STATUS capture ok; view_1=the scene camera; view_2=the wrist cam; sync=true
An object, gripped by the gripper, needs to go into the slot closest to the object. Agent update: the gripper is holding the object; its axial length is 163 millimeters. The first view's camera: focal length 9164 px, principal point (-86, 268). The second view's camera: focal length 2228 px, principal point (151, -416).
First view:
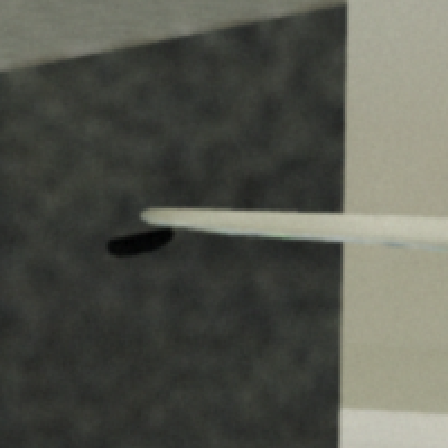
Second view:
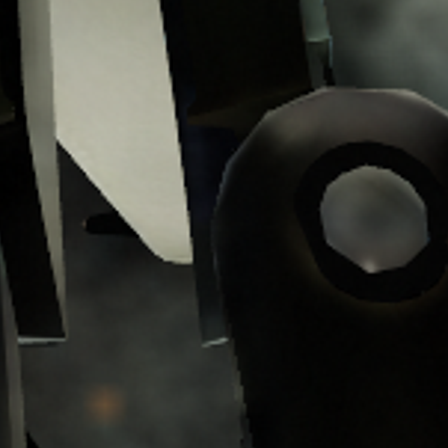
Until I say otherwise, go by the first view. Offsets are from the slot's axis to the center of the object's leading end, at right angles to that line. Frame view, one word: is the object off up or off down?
up

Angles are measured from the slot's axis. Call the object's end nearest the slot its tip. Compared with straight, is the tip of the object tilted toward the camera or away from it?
The tip is tilted 10° toward the camera.

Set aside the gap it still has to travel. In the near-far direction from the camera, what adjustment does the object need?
Move it farther from the camera.

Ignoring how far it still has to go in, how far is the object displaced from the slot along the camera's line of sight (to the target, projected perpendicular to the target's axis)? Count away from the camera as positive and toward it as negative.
-4 mm

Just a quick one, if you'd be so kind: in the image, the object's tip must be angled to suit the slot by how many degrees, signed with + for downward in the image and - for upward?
-4°

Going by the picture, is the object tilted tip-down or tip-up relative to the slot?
tip-down
